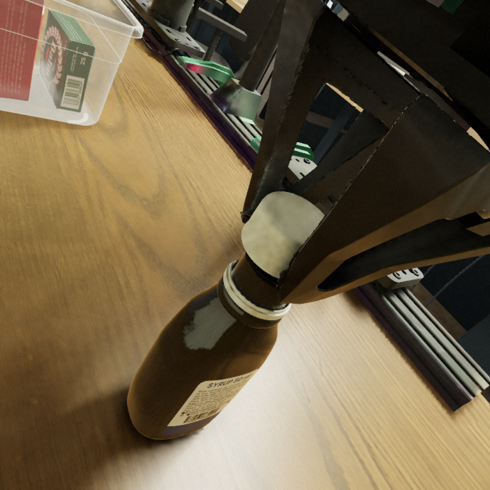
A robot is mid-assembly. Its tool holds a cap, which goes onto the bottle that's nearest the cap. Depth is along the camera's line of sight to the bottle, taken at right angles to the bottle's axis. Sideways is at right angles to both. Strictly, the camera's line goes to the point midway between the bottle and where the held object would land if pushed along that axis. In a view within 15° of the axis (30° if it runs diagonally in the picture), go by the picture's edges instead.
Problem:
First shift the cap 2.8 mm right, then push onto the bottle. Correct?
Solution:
Not yet. Swing the cap's upper end 7.2° to the far side, pivoting on its leading end. Then make that move, and guide it straight on.
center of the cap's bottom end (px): (277,248)
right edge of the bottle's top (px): (302,285)
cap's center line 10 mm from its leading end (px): (291,230)
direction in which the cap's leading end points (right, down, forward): [-0.43, 0.65, 0.63]
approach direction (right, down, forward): [-0.47, 0.71, 0.53]
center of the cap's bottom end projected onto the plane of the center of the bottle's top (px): (268,261)
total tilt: 7.2°
